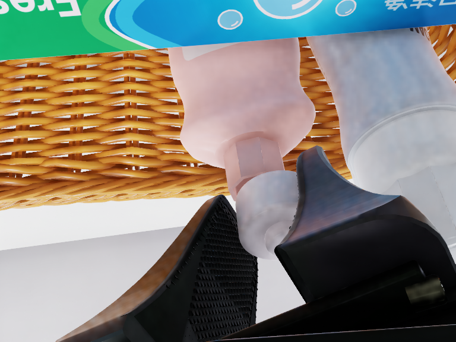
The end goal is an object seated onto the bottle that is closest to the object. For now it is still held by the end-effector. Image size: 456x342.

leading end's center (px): (276, 198)
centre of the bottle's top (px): (258, 188)
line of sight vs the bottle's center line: 59 degrees
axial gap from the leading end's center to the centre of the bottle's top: 8 mm
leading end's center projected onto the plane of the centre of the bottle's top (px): (271, 175)

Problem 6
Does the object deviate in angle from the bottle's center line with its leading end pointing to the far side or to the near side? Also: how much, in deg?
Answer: far side, 13 degrees

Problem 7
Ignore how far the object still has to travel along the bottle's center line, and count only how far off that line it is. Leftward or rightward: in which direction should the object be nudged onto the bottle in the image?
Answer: Leftward

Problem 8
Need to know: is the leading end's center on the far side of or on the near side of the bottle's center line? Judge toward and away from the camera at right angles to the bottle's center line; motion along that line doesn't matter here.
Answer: near side

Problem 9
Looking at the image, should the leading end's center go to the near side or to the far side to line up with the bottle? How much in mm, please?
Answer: far side, 6 mm
